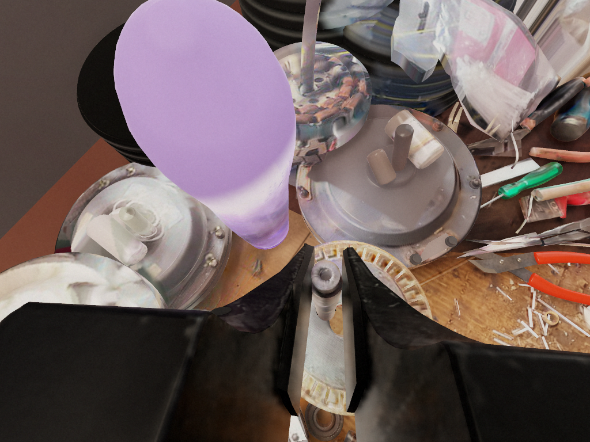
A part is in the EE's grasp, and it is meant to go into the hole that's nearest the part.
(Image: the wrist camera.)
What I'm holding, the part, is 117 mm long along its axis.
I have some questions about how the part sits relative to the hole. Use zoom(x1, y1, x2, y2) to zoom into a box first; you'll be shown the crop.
zoom(270, 260, 390, 380)
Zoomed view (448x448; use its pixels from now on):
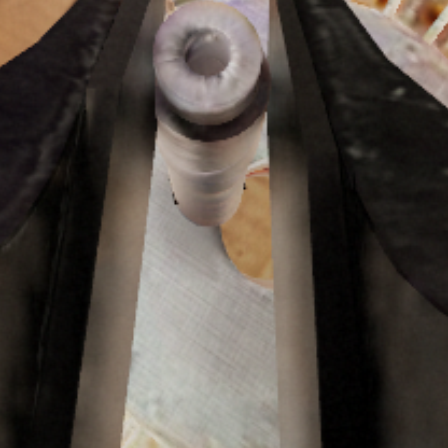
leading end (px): [207, 191]
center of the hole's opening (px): [287, 223]
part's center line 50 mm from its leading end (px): [207, 152]
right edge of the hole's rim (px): [355, 223]
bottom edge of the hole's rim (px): [291, 295]
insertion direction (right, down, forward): [0.09, 0.33, 0.94]

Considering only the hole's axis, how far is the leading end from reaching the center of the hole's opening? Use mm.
Can't tell exactly when looking along the axis: about 0 to 13 mm. A side view would help.
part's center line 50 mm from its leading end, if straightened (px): [209, 180]
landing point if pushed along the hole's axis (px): [207, 192]

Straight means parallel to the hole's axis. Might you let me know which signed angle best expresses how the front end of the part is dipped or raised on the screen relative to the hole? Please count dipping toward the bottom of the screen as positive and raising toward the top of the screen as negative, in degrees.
+5°

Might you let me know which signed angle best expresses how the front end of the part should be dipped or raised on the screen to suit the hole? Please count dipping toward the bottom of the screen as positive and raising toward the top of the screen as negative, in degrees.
-5°

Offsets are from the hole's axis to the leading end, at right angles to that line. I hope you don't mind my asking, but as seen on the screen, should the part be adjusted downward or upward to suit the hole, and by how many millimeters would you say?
Downward, 6 mm

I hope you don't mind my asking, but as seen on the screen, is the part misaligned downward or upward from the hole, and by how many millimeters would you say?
Upward, 6 mm

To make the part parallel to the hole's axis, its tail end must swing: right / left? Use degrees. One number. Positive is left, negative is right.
0
